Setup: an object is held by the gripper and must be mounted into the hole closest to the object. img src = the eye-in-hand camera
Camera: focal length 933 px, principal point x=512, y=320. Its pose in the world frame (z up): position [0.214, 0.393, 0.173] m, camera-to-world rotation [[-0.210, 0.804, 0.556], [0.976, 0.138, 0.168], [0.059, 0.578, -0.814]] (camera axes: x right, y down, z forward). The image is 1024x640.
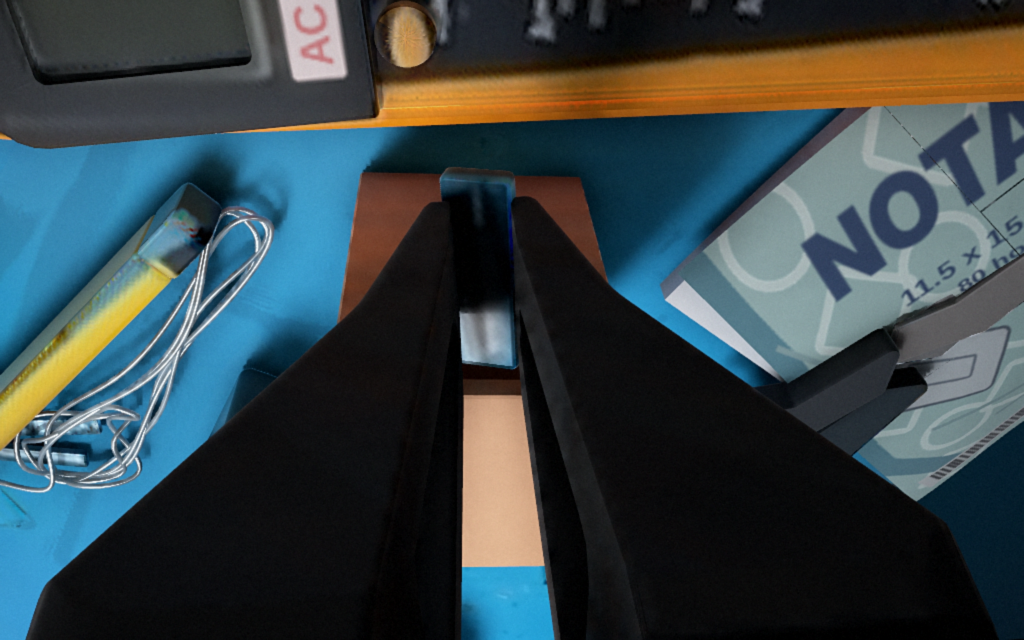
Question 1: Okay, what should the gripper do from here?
Tilt the object's tail end 5 degrees right, pivoting on its leading end. Turn it 18 degrees counterclockwise, as seen from its tail end. Move the object 3.0 mm farther from the camera. Then slide it straight in.
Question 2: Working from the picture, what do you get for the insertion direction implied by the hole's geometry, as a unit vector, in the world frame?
[0.99, 0.16, 0.00]
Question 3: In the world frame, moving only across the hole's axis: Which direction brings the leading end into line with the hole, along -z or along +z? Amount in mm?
-z, 3.0 mm
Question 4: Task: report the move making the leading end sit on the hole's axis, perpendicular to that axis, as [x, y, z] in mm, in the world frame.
[-0.1, 0.5, -3.0]
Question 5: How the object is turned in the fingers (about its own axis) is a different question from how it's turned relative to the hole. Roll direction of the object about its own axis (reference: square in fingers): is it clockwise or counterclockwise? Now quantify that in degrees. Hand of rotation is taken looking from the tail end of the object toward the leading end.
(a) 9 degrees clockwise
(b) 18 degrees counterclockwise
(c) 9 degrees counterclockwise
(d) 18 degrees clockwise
d
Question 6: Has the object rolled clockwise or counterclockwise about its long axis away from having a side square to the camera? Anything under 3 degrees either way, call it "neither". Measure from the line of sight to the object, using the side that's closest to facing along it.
clockwise
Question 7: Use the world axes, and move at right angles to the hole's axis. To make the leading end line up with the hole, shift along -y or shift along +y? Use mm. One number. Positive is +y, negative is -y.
0.5
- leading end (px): x=489, y=360
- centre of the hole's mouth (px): x=491, y=363
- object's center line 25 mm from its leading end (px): x=478, y=202
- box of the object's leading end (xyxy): [454, 348, 524, 373]
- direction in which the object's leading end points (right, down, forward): [0.04, 0.82, 0.57]
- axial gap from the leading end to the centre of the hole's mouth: 2.9 mm
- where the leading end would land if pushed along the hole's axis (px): x=488, y=376
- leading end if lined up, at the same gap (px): x=492, y=347
